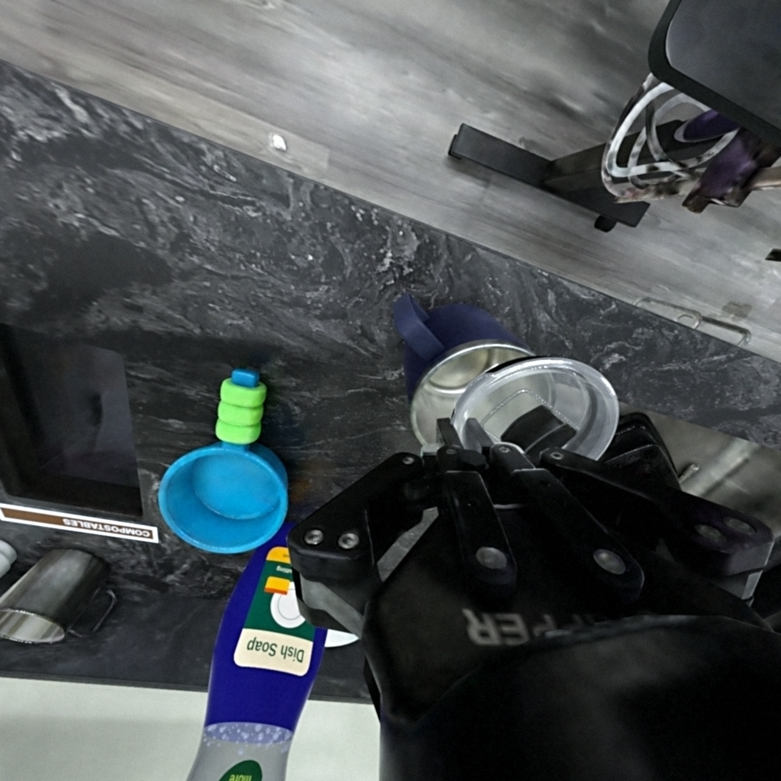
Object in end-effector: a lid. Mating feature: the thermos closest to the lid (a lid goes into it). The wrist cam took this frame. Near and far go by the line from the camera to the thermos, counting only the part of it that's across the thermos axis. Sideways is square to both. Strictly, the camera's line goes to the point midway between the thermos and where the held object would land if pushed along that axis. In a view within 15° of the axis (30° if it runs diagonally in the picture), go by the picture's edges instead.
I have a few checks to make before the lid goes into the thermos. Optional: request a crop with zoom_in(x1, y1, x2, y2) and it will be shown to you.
zoom_in(340, 220, 650, 530)
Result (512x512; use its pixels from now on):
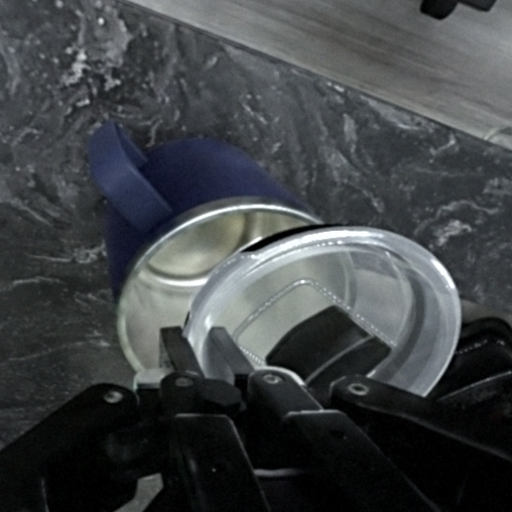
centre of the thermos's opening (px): x=236, y=316
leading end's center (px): x=292, y=323
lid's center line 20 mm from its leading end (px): x=316, y=357
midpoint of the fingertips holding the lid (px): x=189, y=353
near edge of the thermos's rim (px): x=182, y=232
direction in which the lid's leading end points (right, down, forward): [-0.01, -0.47, 0.88]
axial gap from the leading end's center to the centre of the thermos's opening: 6.7 mm
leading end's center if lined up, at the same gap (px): x=241, y=327
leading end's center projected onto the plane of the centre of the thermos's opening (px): x=285, y=313
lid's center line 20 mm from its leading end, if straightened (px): x=316, y=358
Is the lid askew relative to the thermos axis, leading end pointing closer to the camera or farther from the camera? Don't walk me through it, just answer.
farther
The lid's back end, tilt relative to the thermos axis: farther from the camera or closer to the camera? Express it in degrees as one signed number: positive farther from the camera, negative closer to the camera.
-2
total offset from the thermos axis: 18.5 mm
